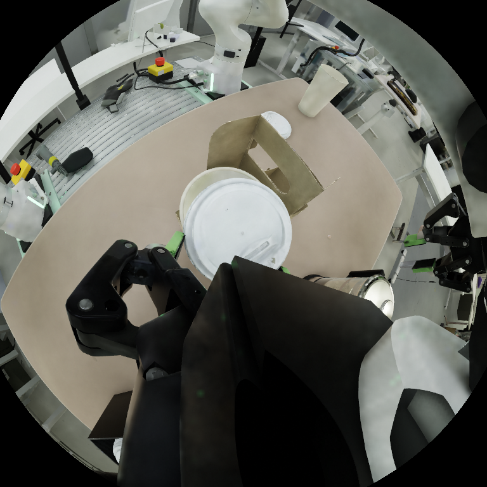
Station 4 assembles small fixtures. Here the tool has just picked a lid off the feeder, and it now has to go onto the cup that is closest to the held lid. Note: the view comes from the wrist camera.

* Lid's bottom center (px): [239, 232]
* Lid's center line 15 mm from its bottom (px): [243, 233]
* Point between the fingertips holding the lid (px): [229, 255]
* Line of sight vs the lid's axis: 12°
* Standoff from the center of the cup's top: 10.1 mm
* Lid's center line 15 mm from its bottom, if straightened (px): [244, 228]
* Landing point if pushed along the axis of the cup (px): [237, 235]
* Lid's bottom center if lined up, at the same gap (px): [231, 204]
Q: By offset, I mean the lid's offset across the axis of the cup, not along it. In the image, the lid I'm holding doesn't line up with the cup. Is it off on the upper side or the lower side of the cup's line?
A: lower
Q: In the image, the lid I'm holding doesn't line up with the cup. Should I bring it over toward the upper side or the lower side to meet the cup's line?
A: upper
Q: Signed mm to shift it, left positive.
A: 7.3 mm
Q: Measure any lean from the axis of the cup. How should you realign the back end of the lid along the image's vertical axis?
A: Tilt it up
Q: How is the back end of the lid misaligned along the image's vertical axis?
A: Tilted down
